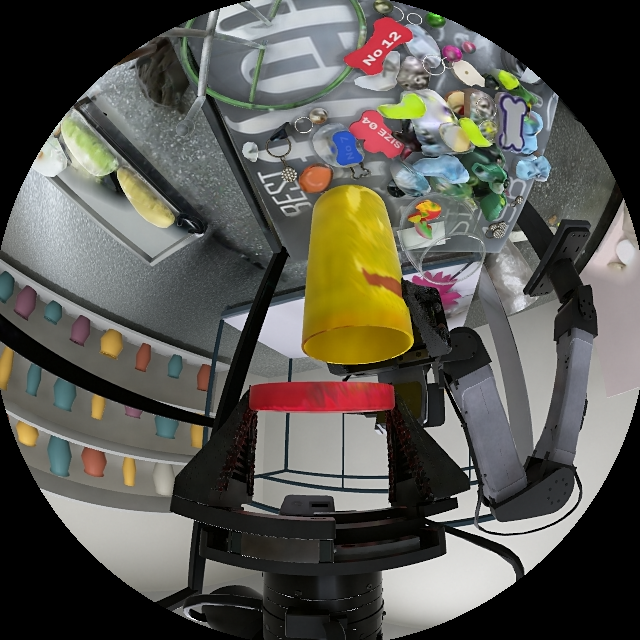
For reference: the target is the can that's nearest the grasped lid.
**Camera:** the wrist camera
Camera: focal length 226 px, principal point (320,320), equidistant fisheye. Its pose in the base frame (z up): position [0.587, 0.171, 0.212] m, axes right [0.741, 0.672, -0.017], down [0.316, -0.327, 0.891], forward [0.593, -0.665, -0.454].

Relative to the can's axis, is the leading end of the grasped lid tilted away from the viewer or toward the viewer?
Toward
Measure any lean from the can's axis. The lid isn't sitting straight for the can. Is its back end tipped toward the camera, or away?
Away
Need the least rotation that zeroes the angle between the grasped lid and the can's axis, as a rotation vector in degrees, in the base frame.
[-1, -3, 0]
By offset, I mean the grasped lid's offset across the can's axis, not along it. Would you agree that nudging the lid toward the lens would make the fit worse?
Yes
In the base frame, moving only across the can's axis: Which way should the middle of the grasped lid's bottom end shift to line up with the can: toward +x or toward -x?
+x
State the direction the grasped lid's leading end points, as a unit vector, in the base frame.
[-0.04, 0.02, -1.00]
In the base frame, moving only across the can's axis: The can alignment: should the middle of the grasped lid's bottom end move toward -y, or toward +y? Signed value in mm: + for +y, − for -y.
6
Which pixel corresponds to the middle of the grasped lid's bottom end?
(322,392)
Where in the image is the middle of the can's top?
(357,348)
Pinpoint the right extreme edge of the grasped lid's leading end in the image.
(392,388)
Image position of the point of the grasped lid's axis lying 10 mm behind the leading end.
(322,407)
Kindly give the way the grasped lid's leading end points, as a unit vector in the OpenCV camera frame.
[0.00, -0.91, 0.41]
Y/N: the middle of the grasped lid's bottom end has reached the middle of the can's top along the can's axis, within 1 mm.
No
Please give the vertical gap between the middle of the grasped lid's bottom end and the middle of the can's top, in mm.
34
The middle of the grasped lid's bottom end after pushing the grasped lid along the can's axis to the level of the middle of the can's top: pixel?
(322,341)
